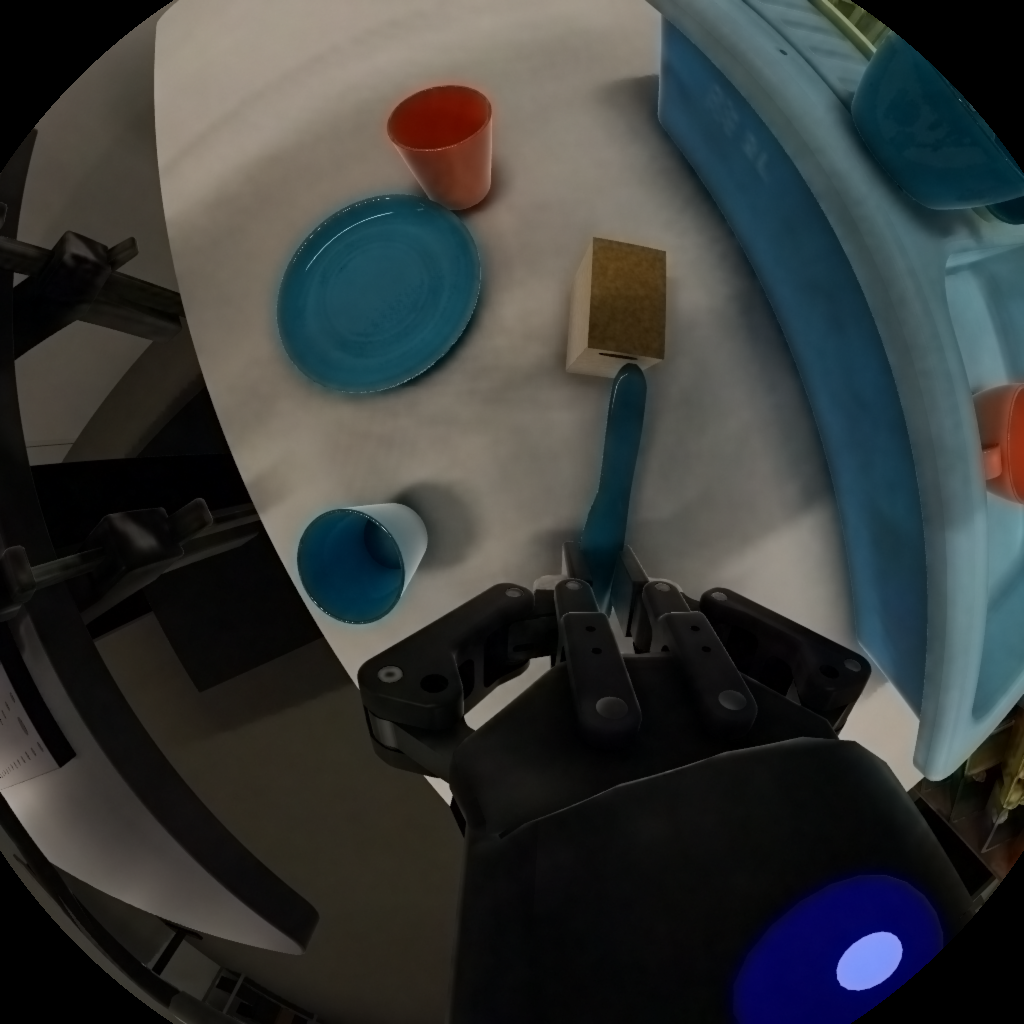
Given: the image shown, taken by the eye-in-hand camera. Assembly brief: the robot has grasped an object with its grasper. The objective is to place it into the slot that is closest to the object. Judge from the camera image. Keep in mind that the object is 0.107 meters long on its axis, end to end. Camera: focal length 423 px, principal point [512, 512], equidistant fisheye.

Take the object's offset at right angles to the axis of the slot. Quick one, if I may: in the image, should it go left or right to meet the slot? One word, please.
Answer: left

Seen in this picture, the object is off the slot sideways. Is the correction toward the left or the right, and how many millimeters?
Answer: Toward the left, 5 mm

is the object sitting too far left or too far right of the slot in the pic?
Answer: too far right

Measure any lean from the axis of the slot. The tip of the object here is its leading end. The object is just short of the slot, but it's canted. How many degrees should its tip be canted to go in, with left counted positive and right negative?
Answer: +3°

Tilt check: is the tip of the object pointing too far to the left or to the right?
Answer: right

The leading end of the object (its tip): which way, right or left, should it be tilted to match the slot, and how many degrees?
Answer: Left, 3°

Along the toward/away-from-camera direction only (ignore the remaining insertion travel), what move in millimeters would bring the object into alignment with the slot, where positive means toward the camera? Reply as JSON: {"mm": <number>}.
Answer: {"mm": 4}

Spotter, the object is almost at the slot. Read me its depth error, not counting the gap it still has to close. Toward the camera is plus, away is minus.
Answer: -4 mm

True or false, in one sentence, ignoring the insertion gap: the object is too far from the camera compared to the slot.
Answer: True, it is too far from the camera.

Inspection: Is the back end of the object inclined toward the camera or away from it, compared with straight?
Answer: The back end is inclined 11° away from the camera.

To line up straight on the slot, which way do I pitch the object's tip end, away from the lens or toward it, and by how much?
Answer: Away from the lens, 11°

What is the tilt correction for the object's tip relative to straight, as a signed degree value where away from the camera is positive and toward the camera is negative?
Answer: +11°
